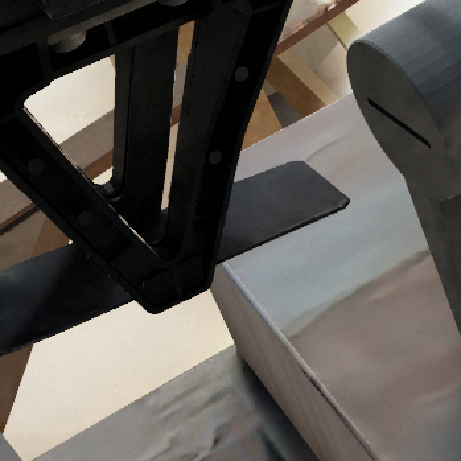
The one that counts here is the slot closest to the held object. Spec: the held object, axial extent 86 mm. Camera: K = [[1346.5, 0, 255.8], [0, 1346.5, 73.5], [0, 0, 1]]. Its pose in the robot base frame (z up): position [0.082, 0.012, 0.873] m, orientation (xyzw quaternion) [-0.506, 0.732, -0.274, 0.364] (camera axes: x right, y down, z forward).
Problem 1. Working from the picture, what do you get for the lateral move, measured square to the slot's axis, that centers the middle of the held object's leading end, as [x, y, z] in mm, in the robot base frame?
[0.4, 0.1, 3.6]
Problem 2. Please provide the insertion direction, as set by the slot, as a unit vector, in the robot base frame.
[0.28, -0.96, 0.00]
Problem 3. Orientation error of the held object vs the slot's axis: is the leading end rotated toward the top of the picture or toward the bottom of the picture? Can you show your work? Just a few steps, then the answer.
Leading end at [326, 180]
50 mm back along its center line: [104, 270]
If it were straight, that would be at [116, 305]
The difference has a component of 36.8 px toward the top of the picture
At about 5.12 px/mm, that's 36.8 / 5.12 = 7.2 mm
Its back end leans asin(7.2 / 50) = 8° that way, so its leading end points toward the bottom of the picture
Answer: Down
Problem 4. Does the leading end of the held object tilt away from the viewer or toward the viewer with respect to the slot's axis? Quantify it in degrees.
Away, 6 degrees
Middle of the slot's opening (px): [397, 121]
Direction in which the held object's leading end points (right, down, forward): [0.88, -0.32, 0.34]
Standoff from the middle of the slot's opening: 19.3 mm
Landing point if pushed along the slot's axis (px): [402, 135]
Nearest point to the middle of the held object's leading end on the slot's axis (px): [321, 167]
